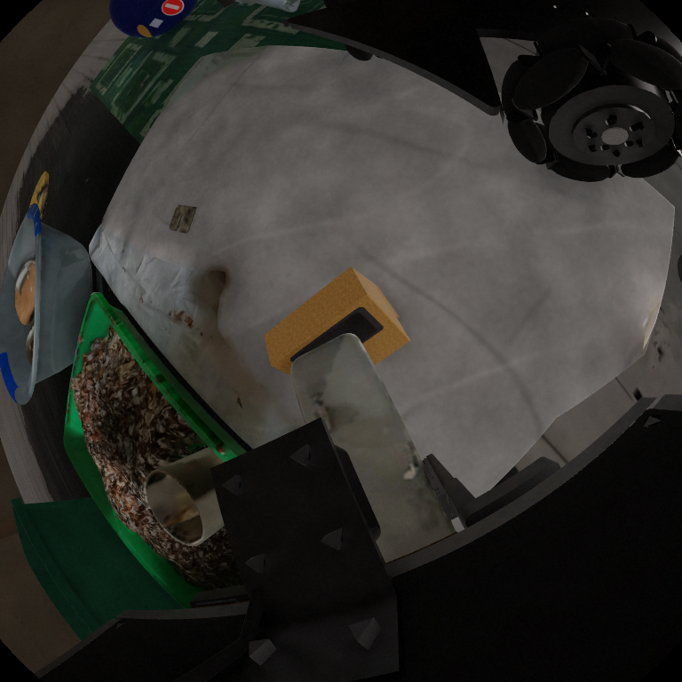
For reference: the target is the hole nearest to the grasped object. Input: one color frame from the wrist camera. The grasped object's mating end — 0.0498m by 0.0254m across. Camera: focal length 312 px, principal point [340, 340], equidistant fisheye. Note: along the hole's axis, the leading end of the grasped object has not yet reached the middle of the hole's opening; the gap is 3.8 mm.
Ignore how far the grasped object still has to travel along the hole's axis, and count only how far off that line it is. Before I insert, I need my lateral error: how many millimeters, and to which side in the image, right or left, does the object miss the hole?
9 mm, left
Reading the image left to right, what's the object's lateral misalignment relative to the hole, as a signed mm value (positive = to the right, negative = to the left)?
-9 mm
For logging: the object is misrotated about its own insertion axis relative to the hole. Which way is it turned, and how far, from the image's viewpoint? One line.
clockwise 14 degrees
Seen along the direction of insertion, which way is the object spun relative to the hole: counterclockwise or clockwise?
It's spun clockwise.
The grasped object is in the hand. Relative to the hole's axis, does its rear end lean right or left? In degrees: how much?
Right, 1°
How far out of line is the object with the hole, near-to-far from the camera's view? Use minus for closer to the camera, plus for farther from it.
+2 mm
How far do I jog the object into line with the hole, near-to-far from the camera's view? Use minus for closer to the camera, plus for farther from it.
-2 mm
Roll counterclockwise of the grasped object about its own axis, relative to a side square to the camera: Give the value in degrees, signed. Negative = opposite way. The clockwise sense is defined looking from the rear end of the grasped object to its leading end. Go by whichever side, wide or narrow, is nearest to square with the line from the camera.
9
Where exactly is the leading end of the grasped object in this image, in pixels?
[326, 354]
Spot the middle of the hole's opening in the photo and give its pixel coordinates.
[337, 343]
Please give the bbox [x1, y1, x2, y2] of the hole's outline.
[294, 310, 378, 371]
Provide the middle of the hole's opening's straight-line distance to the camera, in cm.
21.1 cm
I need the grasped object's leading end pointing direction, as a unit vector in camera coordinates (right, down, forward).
[-0.33, -0.72, 0.62]
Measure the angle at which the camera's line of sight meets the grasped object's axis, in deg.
53°
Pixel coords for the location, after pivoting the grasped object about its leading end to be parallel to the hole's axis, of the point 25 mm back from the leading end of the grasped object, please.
[337, 384]
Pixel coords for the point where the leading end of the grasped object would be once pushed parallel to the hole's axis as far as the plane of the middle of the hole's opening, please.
[324, 350]
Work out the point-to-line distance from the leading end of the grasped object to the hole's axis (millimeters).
10 mm
